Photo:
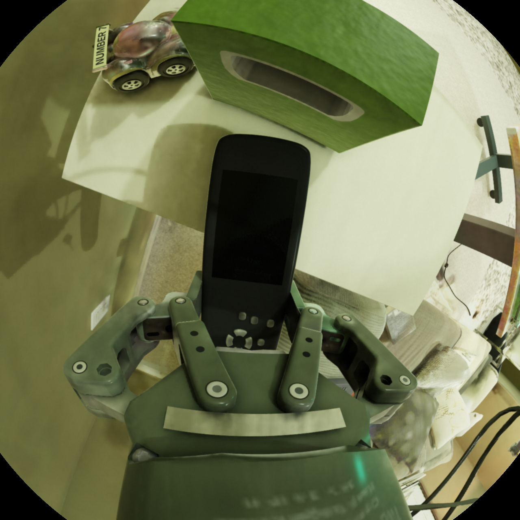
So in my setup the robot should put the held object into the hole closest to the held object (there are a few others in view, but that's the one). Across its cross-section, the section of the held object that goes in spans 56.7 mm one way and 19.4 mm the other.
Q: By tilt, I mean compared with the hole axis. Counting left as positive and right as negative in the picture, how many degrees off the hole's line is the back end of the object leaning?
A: -15.9°
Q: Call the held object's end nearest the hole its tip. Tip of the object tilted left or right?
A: Left
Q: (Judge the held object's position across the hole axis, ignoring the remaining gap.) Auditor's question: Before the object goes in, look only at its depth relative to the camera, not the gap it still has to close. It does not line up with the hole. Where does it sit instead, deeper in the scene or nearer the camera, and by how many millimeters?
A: Deeper in the scene, 29 mm
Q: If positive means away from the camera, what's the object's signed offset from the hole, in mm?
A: +29 mm
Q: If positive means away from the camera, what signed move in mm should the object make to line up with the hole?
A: -29 mm
